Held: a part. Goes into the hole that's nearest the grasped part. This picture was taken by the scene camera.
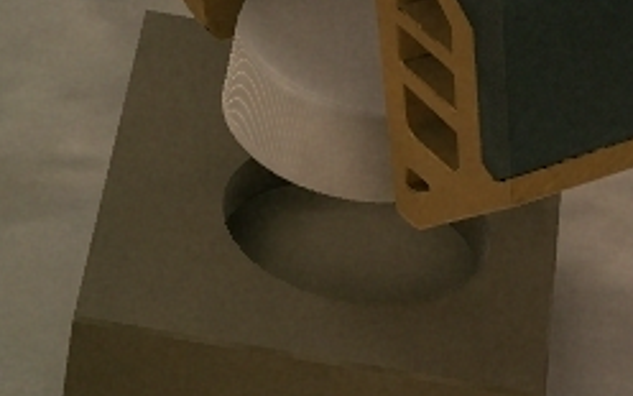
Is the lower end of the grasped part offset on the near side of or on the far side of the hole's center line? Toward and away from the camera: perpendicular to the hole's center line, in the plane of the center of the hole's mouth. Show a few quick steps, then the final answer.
Bottom at [357, 117], hole at [357, 218]
Gap along the axis ≈ 19.6 mm
Pushed straight in, it lands at [336, 233]
Its miss has a component of 18.3 px to the near side
Scale that way ≈ 4.49 px/mm
Offset = 18.3 / 4.49 = 4.1 mm
=> near side
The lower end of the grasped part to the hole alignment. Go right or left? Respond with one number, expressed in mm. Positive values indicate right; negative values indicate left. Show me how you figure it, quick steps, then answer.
Bottom at [357, 117], hole at [357, 218]
Gap along the axis ≈ 19.6 mm
Pushed straight in, it lands at [336, 233]
Its miss has a component of 18.0 px left
Scale that way ≈ 7.39 px/mm
Offset = 18.0 / 7.39 = 2.4 mm
=> +2.4
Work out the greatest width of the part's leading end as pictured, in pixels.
272 px
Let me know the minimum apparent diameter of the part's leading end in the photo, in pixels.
160 px
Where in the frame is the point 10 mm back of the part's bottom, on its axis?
[369, 57]
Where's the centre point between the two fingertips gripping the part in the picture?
[334, 118]
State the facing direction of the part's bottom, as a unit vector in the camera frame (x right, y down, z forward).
[-0.20, 0.77, 0.61]
